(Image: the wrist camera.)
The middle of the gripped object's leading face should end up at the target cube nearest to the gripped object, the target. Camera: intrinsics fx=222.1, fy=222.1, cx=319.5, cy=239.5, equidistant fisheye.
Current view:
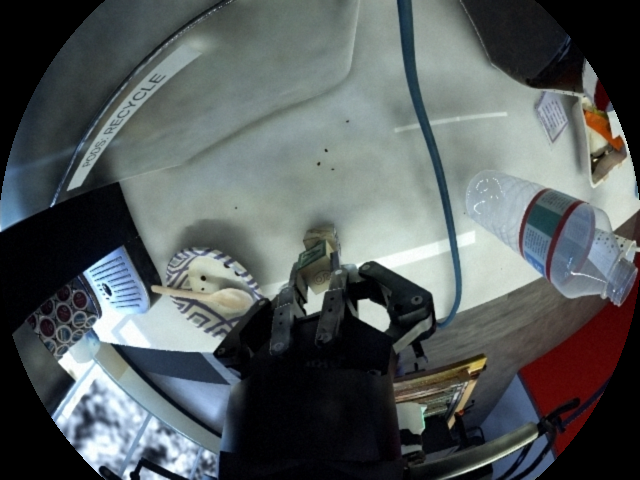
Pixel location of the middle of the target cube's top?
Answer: [322, 250]
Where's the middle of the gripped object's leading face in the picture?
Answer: [320, 258]
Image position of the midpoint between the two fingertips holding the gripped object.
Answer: [320, 264]
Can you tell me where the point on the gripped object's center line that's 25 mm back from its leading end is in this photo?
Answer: [320, 273]
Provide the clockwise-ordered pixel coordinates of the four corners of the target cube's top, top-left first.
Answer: [302, 240], [333, 232], [341, 261], [311, 267]
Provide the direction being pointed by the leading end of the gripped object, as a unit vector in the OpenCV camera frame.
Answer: [0.02, -0.41, 0.91]
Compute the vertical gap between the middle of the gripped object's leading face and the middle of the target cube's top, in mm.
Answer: 5.4 mm
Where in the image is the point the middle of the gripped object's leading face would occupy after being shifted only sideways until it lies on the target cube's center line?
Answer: [321, 253]
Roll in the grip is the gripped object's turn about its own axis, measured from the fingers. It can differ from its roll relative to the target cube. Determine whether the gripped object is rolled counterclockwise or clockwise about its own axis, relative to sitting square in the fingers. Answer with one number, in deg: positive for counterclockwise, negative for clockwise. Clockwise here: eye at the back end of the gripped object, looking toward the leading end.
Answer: 8
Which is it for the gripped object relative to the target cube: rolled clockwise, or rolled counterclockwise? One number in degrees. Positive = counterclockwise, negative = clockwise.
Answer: 16
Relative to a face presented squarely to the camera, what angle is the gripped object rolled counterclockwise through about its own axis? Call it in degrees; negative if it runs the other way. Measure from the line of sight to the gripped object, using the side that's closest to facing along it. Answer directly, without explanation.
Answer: 34
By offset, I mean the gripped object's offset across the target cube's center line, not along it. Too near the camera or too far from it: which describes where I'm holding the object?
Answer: Too far from it.
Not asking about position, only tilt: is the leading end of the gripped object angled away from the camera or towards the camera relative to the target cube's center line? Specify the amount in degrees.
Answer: 0°
